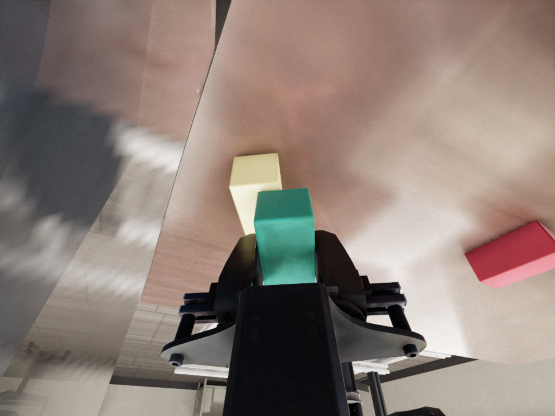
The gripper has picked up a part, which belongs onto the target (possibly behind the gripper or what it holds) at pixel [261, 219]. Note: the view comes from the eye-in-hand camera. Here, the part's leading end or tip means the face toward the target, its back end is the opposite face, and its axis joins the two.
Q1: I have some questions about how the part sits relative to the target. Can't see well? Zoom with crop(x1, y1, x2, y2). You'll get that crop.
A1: crop(190, 120, 370, 300)
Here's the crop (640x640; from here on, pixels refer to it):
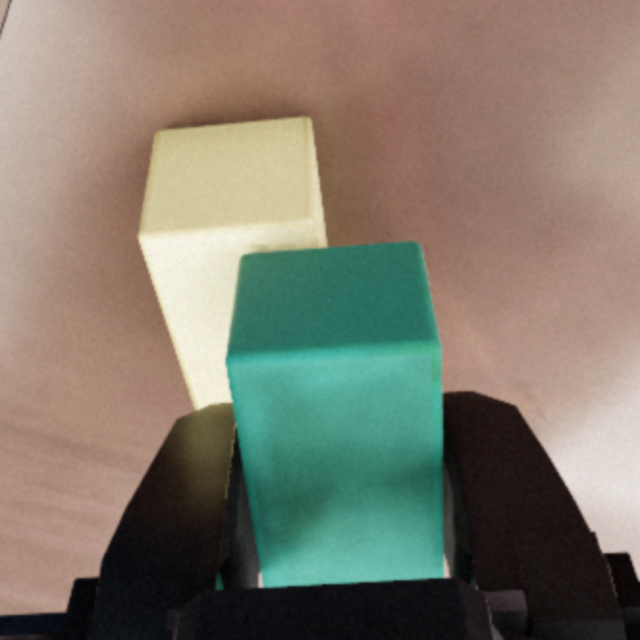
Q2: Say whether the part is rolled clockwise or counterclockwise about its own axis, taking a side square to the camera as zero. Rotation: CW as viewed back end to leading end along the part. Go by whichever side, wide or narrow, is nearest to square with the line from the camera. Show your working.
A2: Across its leading end, its midline runs from (259,400) to (425,389)
Square to the camera, that would run from (259,398) to (425,391)
So it's rolled about 2° counterclockwise
Final answer: Counterclockwise
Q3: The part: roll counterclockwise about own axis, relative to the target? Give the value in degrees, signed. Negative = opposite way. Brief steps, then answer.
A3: Across its leading end, its midline runs from (259,400) to (425,389)
Matched to the target, that would run from (260,401) to (425,387)
So it's rolled about 1° clockwise
Final answer: -1
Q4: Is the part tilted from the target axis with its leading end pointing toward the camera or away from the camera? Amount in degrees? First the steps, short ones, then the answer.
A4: If it were straight, the part would be seen about 52° from end-on
It's seen about 39° from end-on
Its back end leans 52 - 39 = 13° toward the camera, so its leading end points away from the camera
Final answer: Away, 13°
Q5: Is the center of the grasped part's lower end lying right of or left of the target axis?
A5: Right
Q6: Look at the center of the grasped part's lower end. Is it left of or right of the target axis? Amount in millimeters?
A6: Right, 15.7 mm
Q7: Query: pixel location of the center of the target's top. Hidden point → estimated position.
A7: (253,352)
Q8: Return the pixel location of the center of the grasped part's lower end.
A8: (342,394)
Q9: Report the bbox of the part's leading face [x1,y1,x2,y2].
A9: [237, 236, 428, 522]
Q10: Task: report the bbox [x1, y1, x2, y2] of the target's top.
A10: [134, 219, 346, 453]
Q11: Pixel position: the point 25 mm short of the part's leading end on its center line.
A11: (346,496)
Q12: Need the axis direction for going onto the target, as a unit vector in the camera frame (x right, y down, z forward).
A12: [-0.01, -0.74, 0.68]
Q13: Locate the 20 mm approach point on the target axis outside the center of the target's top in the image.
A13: (249,444)
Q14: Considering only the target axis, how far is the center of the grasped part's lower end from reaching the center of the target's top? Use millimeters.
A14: 9.0 mm
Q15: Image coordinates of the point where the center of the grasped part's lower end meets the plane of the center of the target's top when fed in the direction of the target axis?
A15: (340,355)
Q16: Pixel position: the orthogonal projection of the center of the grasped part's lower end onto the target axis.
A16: (252,392)
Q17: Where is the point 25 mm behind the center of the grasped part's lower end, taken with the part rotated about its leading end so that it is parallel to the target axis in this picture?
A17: (347,521)
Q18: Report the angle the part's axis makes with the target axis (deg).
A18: 14°
